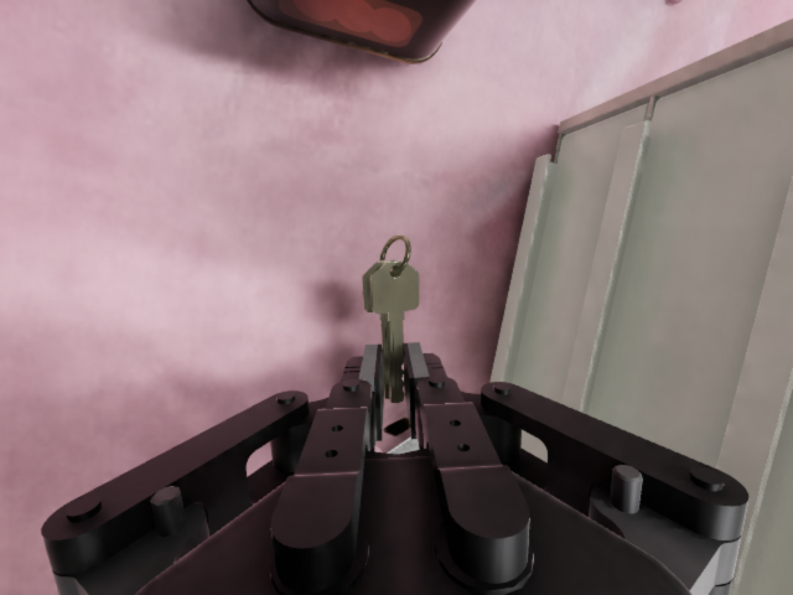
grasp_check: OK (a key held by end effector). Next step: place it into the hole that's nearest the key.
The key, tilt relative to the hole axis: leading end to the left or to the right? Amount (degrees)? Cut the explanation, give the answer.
left, 20°
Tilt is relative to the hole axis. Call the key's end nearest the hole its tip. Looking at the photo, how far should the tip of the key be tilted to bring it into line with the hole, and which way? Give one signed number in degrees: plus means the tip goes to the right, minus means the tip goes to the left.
20°
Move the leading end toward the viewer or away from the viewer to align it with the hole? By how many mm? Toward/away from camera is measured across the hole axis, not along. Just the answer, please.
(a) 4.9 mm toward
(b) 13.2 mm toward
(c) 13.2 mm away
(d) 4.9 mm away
b
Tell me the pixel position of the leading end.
(393, 400)
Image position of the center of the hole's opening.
(399, 426)
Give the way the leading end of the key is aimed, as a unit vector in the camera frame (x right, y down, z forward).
[0.02, 0.97, 0.23]
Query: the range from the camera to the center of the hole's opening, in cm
16.0 cm
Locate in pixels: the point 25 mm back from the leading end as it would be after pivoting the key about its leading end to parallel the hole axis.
(371, 349)
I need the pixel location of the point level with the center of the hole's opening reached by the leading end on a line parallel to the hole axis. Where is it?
(397, 409)
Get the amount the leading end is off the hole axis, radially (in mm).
13.4 mm
